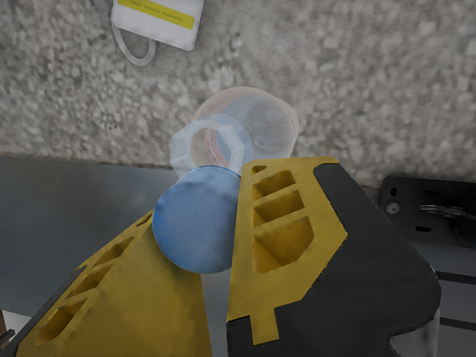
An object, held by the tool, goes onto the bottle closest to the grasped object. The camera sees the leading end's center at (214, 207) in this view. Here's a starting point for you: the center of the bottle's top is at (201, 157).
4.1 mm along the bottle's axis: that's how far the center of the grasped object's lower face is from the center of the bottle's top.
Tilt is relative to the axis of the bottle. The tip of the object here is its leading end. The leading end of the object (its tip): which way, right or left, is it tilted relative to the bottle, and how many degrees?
Left, 4°
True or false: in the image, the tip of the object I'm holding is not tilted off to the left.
False
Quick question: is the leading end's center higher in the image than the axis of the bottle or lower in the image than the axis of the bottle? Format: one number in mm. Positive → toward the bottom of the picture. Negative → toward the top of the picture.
17.6
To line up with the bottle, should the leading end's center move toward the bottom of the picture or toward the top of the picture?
up
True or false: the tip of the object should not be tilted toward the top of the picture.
True
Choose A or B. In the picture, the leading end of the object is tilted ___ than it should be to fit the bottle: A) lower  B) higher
B
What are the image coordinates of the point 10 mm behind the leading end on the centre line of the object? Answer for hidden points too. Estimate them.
(206, 219)
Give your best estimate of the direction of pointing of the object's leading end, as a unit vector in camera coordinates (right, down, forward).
[0.16, -0.29, 0.94]
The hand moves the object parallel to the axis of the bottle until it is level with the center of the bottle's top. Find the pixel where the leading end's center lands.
(217, 203)
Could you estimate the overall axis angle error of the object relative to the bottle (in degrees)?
5
